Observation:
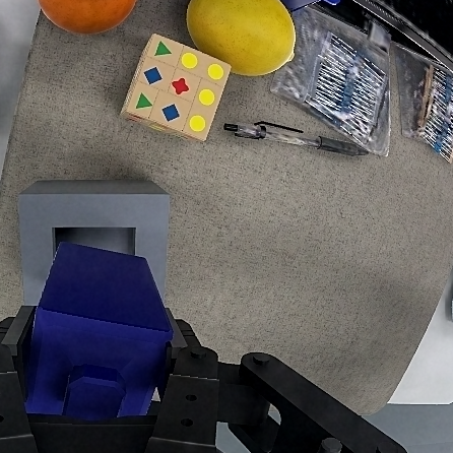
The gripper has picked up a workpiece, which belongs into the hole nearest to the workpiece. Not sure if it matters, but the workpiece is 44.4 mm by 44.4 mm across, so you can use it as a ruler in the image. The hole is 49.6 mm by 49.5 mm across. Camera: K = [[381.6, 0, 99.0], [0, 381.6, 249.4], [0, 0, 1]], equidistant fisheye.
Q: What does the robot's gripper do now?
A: Twist the workpiece 12 degrees anticlockwise, as seen from its rear end. Then guide it straight in.
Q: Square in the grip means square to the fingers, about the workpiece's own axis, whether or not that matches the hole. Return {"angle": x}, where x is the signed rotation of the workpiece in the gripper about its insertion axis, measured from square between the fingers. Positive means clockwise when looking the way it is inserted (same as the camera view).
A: {"angle": 11}
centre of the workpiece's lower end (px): x=95, y=289
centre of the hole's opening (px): x=93, y=266
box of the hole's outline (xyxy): [51, 226, 136, 304]
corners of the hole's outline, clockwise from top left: x=51, y=226, x=136, y=226, x=133, y=304, x=54, y=304
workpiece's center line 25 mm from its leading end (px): x=94, y=310
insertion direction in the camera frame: [-0.01, -0.29, 0.96]
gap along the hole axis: 0.035 m
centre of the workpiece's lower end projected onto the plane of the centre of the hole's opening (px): x=95, y=267
